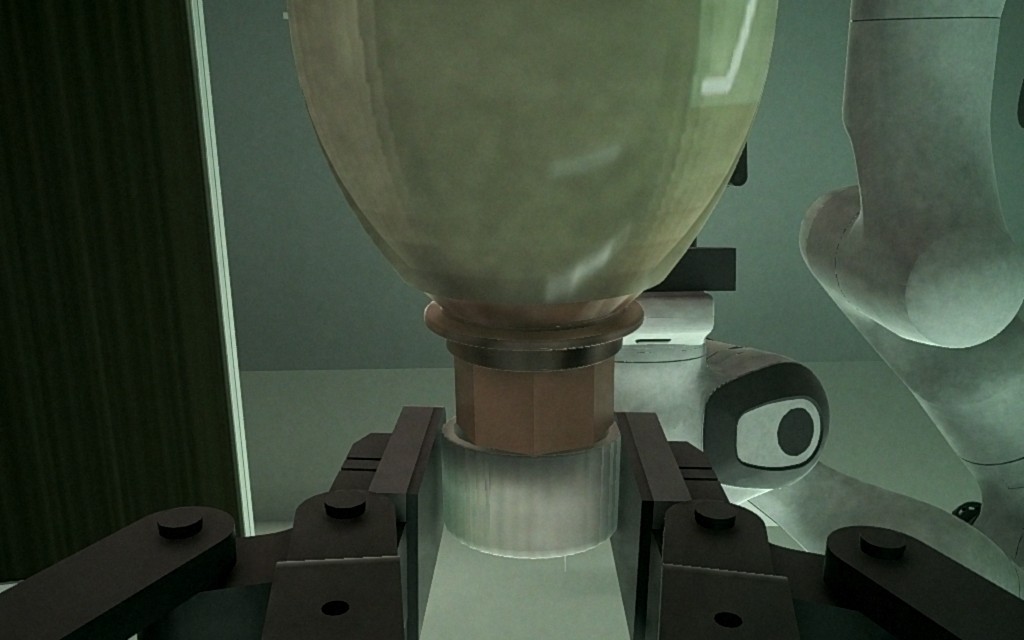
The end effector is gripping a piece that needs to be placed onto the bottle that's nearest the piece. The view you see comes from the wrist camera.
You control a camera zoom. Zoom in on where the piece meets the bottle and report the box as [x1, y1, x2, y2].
[360, 300, 620, 560]
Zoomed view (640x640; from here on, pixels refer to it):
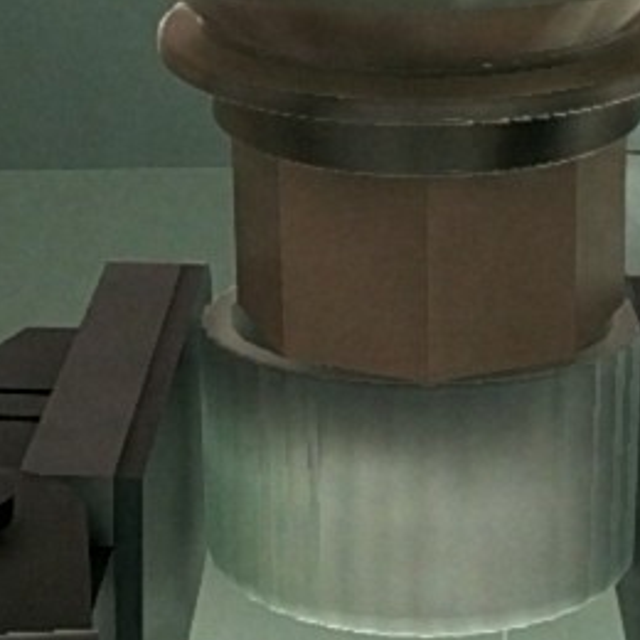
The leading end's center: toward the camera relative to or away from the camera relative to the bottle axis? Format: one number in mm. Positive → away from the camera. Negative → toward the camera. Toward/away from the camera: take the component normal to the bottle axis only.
6.7
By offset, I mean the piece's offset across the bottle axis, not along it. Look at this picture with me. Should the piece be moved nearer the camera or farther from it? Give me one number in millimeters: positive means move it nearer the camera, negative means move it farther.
+6.7 mm
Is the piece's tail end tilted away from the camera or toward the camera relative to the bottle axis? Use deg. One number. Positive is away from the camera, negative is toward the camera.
-6
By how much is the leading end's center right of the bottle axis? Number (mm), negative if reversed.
-0.6
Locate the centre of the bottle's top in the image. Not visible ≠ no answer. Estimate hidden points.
[431, 302]
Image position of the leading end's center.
[421, 313]
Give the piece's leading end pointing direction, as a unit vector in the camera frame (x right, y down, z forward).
[0.00, -0.99, -0.17]
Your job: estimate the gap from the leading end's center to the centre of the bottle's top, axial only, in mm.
3.5 mm
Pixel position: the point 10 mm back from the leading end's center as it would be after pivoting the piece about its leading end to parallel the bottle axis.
[422, 455]
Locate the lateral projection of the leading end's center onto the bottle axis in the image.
[431, 356]
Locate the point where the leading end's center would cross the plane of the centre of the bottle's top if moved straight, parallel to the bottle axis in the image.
[421, 262]
